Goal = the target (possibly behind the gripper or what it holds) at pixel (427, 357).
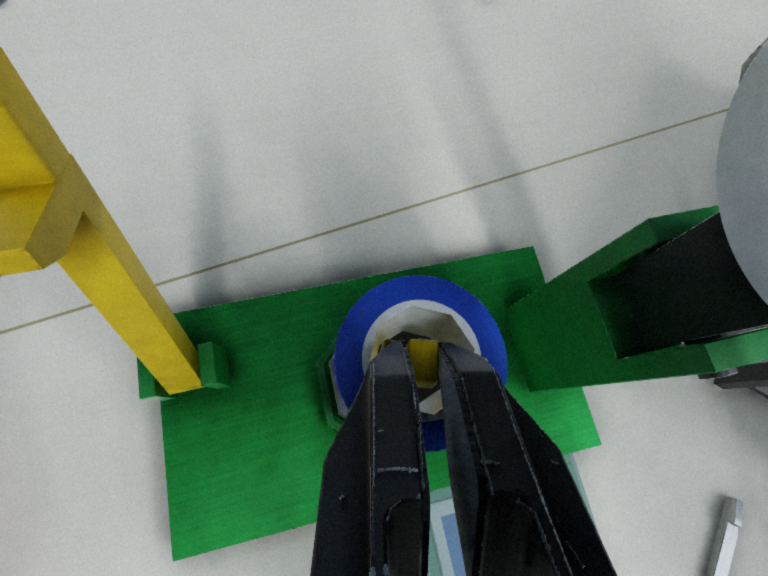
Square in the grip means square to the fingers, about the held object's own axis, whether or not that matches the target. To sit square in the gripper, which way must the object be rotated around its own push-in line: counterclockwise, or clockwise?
It must be rotated counterclockwise, by 6 degrees.
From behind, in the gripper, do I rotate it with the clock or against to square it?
against
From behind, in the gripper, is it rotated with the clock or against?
with
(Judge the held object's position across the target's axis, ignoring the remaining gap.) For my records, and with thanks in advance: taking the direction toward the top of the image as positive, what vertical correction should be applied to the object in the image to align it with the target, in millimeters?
+3.8 mm
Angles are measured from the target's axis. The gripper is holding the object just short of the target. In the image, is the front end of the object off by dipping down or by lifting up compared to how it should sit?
down
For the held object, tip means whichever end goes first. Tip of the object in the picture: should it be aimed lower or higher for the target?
higher
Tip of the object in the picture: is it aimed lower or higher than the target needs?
lower
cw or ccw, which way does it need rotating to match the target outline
cw
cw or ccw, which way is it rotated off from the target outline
ccw
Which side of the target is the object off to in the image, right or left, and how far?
Left, 3.7 mm
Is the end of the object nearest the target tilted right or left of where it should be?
right
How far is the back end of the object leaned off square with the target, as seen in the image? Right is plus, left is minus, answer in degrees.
-6°
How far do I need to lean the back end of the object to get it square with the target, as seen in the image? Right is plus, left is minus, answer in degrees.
6°
